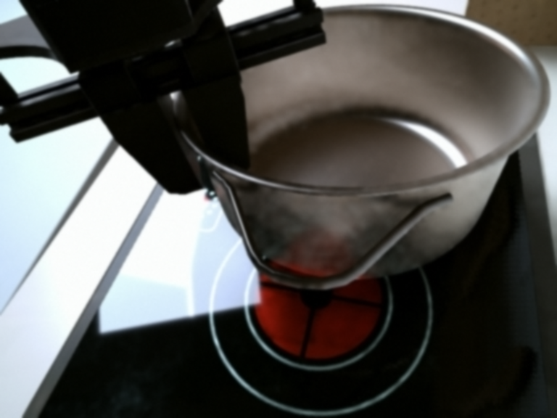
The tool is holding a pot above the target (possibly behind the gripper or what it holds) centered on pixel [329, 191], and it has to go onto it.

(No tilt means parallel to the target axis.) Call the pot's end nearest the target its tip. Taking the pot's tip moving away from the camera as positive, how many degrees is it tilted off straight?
-6°
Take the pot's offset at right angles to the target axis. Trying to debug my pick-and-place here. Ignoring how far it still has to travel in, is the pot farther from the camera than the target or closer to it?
Closer
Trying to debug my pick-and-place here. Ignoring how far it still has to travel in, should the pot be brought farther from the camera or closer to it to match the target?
Farther
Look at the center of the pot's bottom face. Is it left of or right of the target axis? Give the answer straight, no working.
right
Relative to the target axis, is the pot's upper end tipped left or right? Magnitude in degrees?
right, 1°
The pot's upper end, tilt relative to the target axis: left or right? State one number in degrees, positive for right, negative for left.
+1
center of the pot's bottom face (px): (345, 182)
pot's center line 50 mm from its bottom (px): (346, 76)
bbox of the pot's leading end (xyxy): [233, 117, 470, 278]
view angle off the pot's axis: 47°
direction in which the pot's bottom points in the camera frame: [0.11, 0.69, 0.71]
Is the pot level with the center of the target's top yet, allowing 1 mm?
no
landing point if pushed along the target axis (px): (345, 211)
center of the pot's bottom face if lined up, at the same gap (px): (328, 162)
